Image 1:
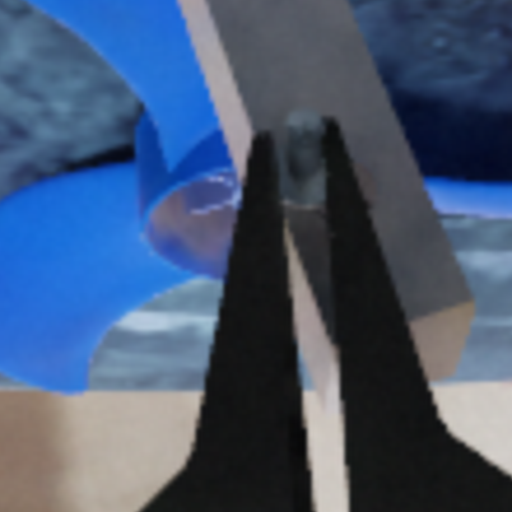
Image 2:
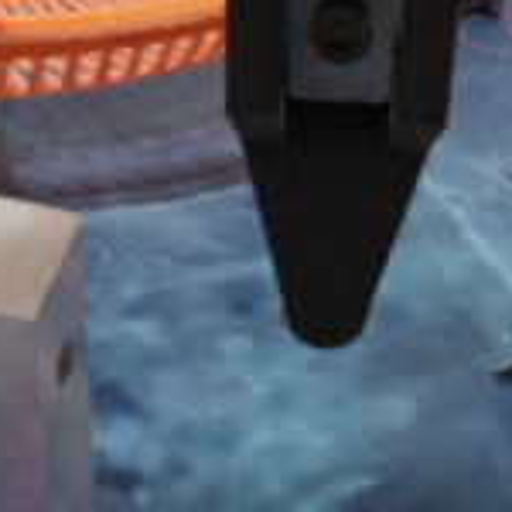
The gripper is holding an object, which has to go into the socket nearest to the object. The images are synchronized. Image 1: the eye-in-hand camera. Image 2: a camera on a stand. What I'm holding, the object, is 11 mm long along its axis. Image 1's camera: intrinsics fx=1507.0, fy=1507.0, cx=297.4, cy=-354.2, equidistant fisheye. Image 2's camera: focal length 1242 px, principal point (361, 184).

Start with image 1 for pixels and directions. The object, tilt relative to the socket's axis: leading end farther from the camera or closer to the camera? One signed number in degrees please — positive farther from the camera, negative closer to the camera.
-2
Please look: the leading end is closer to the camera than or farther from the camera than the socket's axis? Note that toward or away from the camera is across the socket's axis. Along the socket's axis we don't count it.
closer
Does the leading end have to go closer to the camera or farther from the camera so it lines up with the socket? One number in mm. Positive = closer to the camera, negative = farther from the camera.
-10.0
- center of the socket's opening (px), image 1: (343, 190)
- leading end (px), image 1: (303, 183)
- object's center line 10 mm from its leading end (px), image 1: (305, 127)
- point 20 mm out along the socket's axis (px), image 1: (351, 97)
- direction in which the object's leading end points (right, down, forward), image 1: [-0.01, 0.74, 0.67]
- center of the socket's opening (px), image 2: (66, 356)
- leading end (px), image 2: (276, 303)
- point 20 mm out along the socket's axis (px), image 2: (240, 393)
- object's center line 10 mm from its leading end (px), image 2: (362, 324)
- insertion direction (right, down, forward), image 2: [-0.98, -0.20, 0.03]
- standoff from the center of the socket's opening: 21.9 mm
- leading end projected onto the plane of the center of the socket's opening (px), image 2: (85, 263)
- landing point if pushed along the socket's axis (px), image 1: (300, 276)
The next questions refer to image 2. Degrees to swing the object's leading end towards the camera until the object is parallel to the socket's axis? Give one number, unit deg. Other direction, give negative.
-1
